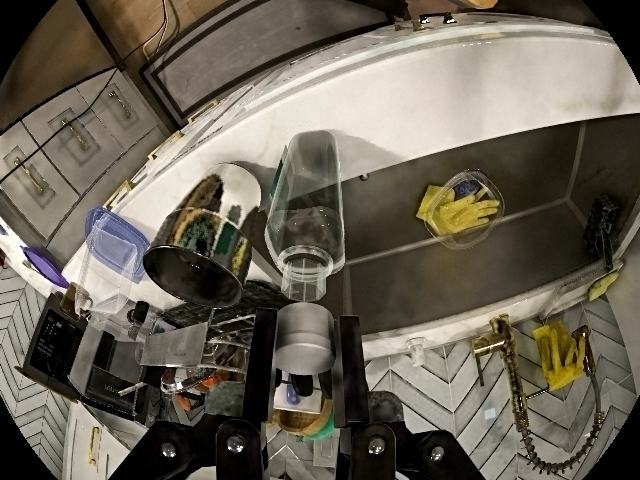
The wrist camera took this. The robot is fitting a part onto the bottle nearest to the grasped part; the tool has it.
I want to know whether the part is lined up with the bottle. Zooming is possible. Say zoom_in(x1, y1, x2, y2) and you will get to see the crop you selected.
zoom_in(240, 240, 400, 400)
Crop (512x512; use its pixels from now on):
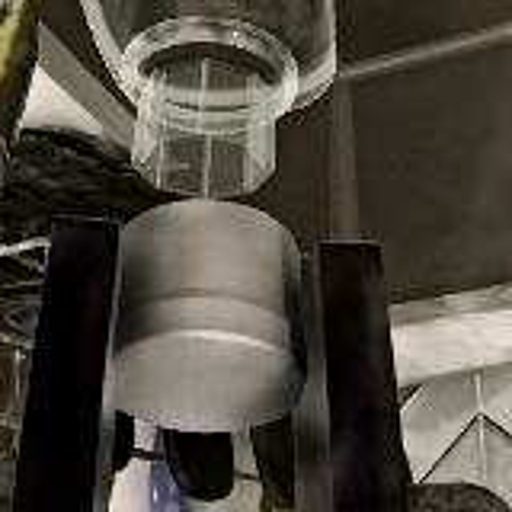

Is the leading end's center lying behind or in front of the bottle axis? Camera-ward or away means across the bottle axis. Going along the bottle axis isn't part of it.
Behind

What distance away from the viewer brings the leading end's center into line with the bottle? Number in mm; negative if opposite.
-4.6

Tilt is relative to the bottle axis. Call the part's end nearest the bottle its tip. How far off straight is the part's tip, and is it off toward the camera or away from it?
15°, away from the camera

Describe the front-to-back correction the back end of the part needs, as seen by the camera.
Leaning away from the camera

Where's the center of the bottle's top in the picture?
(202, 167)

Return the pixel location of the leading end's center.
(206, 259)

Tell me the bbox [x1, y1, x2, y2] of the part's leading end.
[113, 197, 298, 310]

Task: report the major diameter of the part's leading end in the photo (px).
186

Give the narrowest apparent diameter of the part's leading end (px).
113

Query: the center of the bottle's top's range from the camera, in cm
10.0 cm

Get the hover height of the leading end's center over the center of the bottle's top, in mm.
10.6

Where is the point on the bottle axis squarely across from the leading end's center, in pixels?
(196, 243)

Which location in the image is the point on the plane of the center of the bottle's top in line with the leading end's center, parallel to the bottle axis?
(210, 185)
